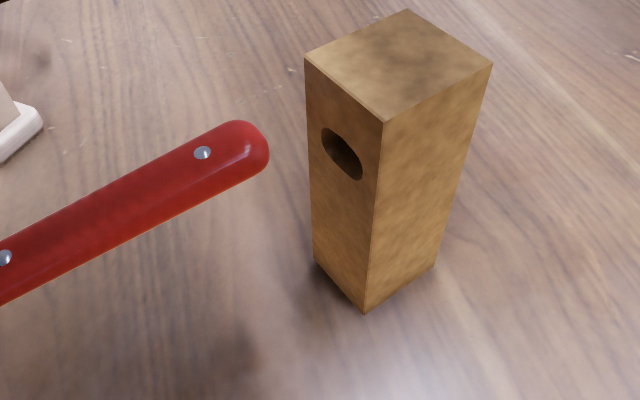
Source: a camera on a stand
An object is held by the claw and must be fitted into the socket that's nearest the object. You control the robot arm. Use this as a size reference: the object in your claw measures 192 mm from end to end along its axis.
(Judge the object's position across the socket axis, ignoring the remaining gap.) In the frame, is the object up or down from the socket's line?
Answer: It's up from the line in the frame.
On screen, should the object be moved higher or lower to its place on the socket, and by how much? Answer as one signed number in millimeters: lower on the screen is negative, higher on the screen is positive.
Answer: -13.7 mm
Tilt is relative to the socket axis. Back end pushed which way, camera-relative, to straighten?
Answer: Toward the camera.
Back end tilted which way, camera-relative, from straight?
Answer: Away from the camera.
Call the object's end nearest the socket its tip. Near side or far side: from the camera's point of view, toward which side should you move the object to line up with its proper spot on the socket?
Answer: Near side
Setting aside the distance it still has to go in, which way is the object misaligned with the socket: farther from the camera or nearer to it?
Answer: Farther
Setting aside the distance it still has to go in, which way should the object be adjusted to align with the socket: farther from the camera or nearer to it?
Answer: Nearer
